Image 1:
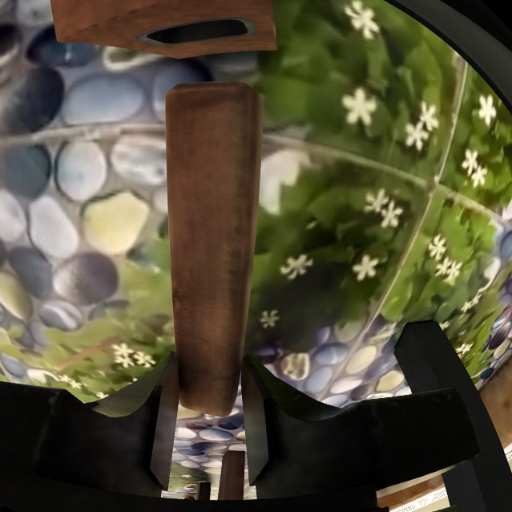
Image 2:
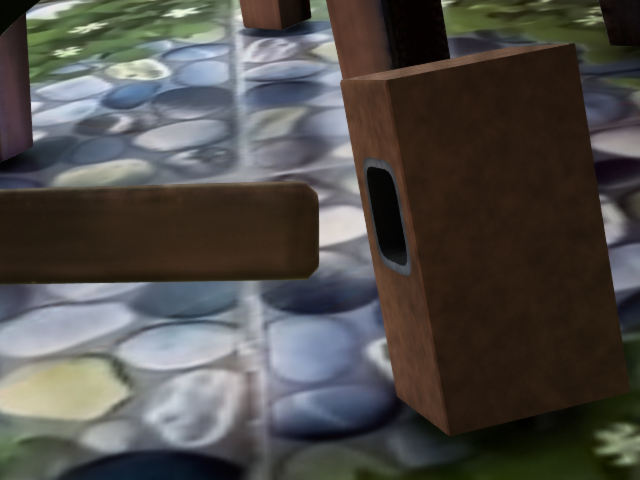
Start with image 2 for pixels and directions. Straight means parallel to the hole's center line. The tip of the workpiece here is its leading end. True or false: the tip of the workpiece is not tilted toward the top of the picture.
True
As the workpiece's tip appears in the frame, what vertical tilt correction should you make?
Tip tilted up
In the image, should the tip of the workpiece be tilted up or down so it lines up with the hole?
up
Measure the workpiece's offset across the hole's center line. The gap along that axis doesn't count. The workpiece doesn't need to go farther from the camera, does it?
Yes, it does.
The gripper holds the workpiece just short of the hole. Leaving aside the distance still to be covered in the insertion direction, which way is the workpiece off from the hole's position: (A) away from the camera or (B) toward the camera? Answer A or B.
B
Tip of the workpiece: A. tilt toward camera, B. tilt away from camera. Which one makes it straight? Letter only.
B
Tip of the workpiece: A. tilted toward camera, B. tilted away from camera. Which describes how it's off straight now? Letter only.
A
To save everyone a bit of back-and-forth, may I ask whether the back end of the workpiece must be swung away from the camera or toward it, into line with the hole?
Toward
